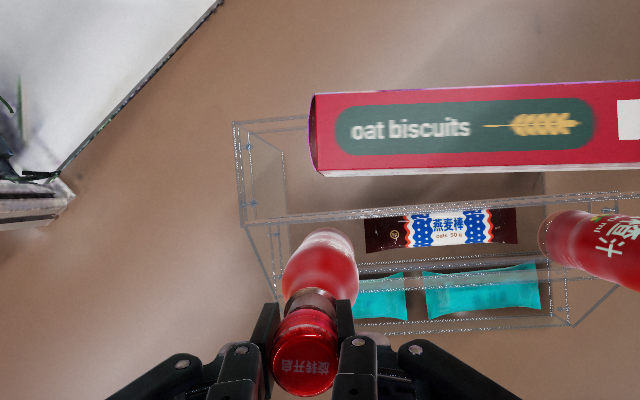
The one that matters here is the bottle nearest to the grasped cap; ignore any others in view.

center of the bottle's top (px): [308, 331]

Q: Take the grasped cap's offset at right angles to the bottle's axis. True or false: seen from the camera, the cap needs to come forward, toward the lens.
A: True

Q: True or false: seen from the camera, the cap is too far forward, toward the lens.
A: False
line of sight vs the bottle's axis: 24.0°
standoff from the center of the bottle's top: 0.4 cm
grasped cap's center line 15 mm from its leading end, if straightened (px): [303, 356]

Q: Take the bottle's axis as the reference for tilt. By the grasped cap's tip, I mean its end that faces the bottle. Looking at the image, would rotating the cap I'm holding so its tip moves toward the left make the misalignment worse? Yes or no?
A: Yes

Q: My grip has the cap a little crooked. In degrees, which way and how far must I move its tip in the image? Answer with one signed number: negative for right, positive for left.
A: -5.2°
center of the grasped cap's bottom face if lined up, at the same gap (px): [307, 335]
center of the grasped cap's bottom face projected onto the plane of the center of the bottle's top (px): [308, 335]

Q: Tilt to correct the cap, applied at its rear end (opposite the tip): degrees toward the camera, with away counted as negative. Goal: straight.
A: 3.6°

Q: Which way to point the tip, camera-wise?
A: Away from the camera.
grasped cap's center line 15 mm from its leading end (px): [306, 360]
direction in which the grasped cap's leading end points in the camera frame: [0.00, -0.11, 0.99]
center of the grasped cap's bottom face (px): [307, 339]
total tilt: 6.3°
